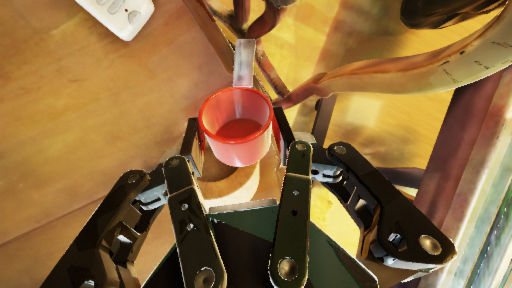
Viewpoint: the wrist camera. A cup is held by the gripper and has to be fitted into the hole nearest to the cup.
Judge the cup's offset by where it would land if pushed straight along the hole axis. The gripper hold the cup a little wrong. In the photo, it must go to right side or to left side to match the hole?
Left side

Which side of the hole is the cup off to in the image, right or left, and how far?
Right, 25 mm

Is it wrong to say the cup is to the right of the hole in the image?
No
